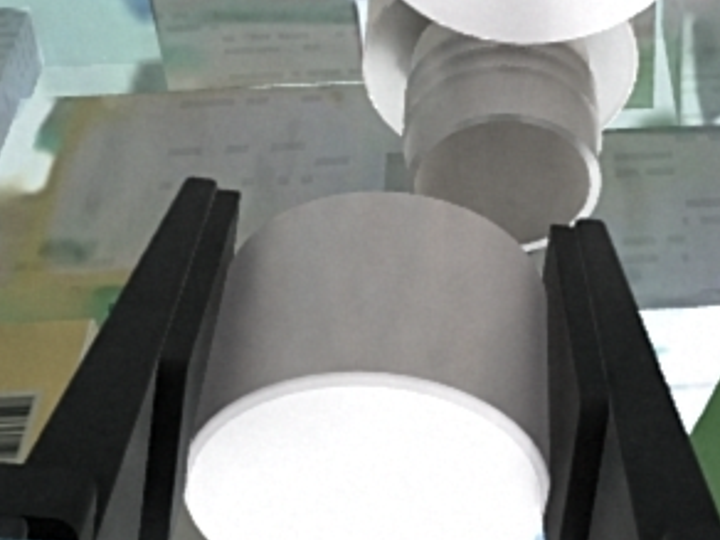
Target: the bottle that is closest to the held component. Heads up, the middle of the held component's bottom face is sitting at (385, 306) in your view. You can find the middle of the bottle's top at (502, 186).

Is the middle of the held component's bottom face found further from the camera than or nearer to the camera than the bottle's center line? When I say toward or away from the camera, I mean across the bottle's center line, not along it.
Further
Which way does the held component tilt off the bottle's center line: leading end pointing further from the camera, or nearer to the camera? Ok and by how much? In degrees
Further, 1 degree
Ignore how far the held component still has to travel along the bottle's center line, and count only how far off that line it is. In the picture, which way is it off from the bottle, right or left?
left
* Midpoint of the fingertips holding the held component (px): (386, 285)
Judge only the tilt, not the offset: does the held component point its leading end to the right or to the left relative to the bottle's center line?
Right
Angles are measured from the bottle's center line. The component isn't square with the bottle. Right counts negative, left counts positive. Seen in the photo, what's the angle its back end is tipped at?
2°
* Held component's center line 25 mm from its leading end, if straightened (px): (373, 489)
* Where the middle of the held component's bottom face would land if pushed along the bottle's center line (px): (391, 209)
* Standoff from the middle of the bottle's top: 16.0 mm
